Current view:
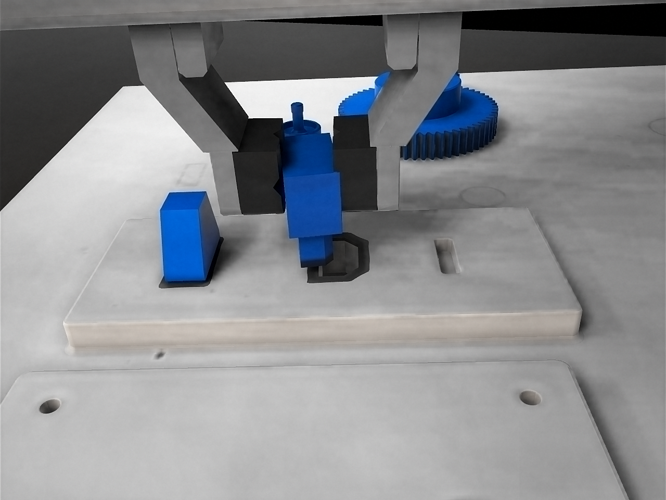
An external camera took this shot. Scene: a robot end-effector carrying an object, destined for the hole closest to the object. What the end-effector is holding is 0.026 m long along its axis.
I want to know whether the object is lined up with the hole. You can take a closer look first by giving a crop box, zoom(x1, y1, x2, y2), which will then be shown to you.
zoom(220, 140, 420, 340)
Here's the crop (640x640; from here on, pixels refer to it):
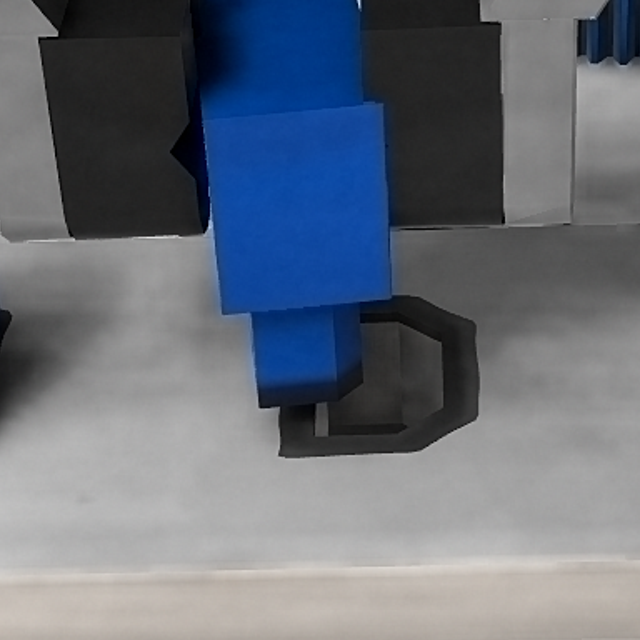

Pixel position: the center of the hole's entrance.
(379, 371)

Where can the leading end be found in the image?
(303, 342)

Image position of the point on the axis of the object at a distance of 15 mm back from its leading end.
(291, 176)

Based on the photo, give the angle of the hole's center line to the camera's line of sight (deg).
58

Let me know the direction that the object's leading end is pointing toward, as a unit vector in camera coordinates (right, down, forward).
[0.04, 0.82, 0.57]

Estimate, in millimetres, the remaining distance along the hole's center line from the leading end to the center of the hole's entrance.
3.1 mm

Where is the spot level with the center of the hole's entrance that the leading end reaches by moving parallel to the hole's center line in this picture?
(305, 376)

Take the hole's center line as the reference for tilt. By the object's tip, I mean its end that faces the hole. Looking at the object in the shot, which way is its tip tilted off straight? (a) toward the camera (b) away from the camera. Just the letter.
b

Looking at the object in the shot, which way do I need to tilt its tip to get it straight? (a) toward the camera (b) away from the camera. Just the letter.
a

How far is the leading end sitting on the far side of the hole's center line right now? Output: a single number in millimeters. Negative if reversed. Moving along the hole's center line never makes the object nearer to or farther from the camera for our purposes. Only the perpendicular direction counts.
0.0

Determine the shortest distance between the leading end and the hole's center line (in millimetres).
5.9
